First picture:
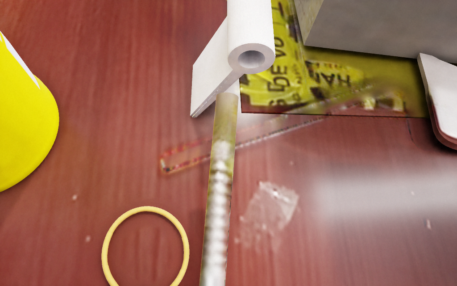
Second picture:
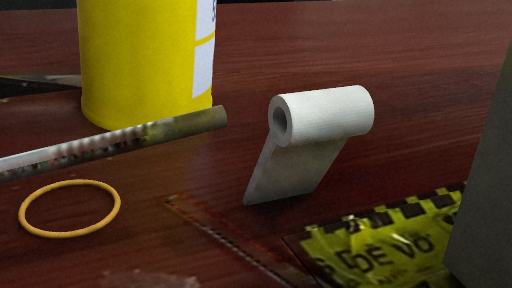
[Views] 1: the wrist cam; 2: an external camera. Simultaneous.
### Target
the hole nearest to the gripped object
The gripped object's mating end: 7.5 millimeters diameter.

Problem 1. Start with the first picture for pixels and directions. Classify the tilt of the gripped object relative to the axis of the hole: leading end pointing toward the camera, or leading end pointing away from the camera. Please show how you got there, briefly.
If it were straight, the gripped object would be seen about 58° from end-on
It's seen about 67° from end-on
Its back end leans 67 - 58 = 9° away from the camera, so its leading end points toward the camera
Answer: toward
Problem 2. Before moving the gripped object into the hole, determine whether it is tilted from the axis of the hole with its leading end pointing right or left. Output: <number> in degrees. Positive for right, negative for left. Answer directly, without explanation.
5
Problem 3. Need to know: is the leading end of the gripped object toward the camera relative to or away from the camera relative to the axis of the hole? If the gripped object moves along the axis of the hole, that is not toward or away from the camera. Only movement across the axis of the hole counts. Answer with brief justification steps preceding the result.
The first picture: leading end at (227, 97), hole at (251, 59)
The second picture: leading end at (223, 116), hole at (279, 121)
Let g be the gap along the axis, d the offset away from the first picture's camera, and s the offset to the right in the first picture
s ≈ -8.4 mm
In the first picture it looks 11.2 mm out along the axis: 0.78 g + 0.63 d + 0.03 s = 11.2
In the second picture it looks -4.2 mm across the axis (down is positive): 0.93 d + 0.36 s = -4.2
Solving: g = 15.7 mm, d = -1.3 mm
Answer: toward
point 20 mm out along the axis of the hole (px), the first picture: (253, 109)
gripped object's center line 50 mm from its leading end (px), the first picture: (215, 259)
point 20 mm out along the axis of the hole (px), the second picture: (222, 129)
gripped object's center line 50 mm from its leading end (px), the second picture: (64, 156)
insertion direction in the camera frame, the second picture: [0.90, -0.14, 0.41]
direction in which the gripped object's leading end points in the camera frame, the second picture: [0.92, -0.25, 0.29]
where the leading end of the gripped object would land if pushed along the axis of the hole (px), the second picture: (267, 110)
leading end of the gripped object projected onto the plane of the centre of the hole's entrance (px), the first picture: (227, 58)
